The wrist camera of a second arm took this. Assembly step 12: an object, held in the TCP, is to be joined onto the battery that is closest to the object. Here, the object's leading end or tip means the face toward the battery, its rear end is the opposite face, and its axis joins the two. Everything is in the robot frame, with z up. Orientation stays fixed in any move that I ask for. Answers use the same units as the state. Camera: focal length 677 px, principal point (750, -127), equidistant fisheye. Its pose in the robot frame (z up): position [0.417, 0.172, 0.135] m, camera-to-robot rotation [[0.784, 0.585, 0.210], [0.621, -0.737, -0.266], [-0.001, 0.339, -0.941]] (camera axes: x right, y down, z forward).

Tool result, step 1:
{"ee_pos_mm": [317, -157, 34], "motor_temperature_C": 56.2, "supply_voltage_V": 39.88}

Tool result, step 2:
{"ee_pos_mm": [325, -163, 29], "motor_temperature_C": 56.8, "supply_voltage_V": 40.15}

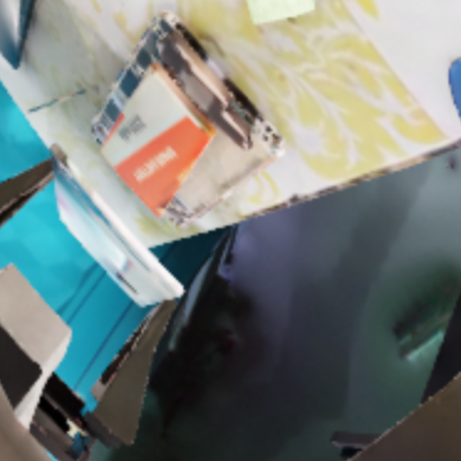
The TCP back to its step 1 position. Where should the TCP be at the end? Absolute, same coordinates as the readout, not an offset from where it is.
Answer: [317, -157, 34]

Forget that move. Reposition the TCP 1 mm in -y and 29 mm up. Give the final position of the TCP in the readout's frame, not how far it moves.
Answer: [325, -164, 58]
